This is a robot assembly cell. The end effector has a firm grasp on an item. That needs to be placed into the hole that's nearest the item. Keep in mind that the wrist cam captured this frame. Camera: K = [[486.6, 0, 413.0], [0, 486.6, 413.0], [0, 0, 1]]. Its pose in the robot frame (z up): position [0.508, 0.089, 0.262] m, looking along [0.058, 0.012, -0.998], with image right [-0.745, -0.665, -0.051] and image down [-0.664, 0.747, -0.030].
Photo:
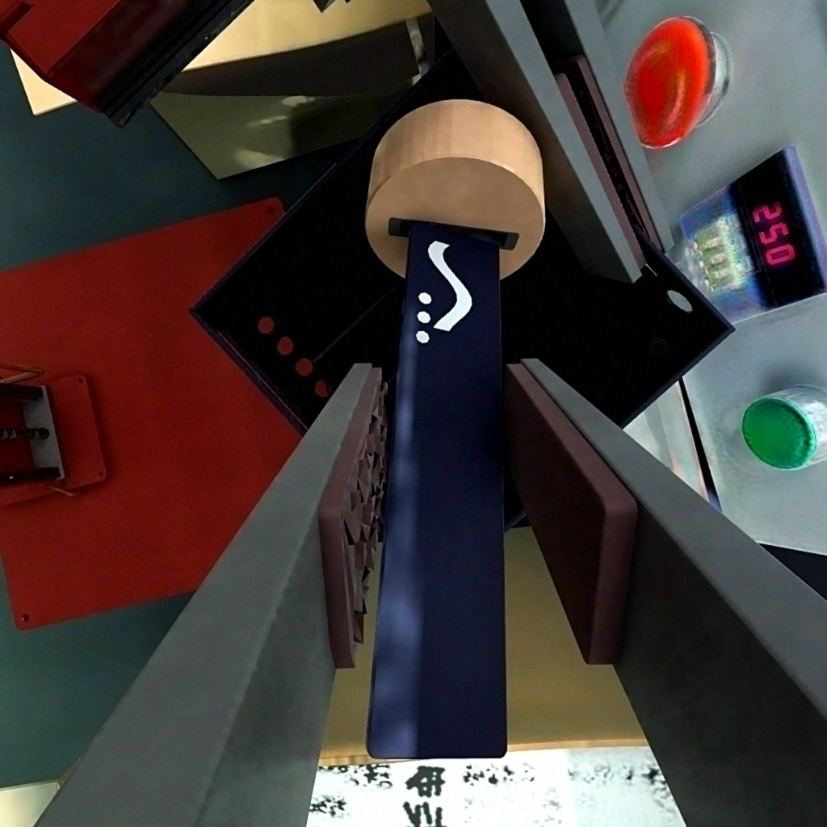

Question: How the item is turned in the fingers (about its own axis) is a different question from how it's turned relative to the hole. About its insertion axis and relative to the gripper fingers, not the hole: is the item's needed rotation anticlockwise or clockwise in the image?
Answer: anticlockwise
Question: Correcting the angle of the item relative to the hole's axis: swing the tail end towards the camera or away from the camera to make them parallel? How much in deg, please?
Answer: away, 1°
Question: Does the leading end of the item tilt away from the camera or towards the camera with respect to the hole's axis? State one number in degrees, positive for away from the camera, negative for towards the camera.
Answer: 1
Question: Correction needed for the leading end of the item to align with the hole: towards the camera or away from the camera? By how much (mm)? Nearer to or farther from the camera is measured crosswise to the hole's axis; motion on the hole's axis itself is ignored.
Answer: away, 0.3 mm
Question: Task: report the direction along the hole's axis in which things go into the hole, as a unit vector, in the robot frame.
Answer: [0.58, -0.72, -0.37]
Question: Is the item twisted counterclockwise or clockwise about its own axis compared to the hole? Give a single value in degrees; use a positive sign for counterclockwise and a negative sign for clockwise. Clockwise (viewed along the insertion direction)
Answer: -13
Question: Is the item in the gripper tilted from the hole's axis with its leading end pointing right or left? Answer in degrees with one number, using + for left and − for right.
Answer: 1
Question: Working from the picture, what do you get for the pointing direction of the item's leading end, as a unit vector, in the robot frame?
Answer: [0.59, -0.71, -0.38]
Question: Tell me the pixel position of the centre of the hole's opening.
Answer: [453, 234]
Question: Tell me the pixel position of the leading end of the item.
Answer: [455, 233]
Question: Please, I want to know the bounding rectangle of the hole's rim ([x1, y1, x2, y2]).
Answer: [399, 219, 508, 247]
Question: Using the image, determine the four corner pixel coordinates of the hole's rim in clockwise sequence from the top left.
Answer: [400, 219], [508, 233], [503, 247], [399, 235]
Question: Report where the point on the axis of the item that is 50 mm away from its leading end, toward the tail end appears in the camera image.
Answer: [449, 422]
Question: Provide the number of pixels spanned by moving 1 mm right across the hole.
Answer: 4.1
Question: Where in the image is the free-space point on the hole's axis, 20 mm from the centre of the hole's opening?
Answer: [450, 301]
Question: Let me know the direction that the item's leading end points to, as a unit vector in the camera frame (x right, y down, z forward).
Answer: [0.06, -0.91, 0.41]
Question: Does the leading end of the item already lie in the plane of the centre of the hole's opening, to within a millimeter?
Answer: yes
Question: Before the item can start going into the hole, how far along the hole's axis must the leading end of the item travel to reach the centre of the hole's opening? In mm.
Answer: 0.2 mm
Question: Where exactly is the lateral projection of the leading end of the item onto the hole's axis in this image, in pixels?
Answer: [453, 234]
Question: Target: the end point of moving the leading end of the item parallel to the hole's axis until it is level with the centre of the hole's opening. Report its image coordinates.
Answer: [455, 233]
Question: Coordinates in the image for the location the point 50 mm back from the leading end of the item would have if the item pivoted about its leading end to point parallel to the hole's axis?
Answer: [447, 423]
